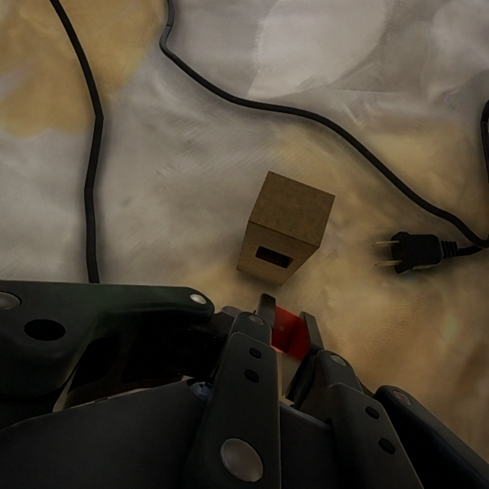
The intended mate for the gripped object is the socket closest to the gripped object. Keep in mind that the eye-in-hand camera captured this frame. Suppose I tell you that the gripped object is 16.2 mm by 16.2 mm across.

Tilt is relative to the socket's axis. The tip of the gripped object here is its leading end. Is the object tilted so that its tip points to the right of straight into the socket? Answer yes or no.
yes

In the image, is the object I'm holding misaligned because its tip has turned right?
Yes

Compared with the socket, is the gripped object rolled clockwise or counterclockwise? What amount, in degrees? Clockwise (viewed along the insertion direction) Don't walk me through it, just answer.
clockwise, 11.5°

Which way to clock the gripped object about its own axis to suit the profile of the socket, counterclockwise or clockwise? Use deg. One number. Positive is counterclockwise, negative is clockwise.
11.5

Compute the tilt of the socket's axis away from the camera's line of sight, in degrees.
70.3°

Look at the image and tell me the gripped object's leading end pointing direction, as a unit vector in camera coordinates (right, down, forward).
[0.42, -0.85, 0.34]

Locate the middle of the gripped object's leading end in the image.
(281, 311)

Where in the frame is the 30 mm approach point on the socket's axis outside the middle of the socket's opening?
(252, 317)

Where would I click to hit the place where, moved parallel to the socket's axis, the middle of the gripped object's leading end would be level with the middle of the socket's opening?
(296, 266)

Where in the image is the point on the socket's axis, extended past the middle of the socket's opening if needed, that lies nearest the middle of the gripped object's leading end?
(257, 301)

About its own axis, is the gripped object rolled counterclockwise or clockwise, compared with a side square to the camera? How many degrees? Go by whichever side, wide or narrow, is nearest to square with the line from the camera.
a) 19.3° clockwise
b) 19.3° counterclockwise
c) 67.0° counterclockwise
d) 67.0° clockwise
a

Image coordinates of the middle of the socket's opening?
(273, 257)
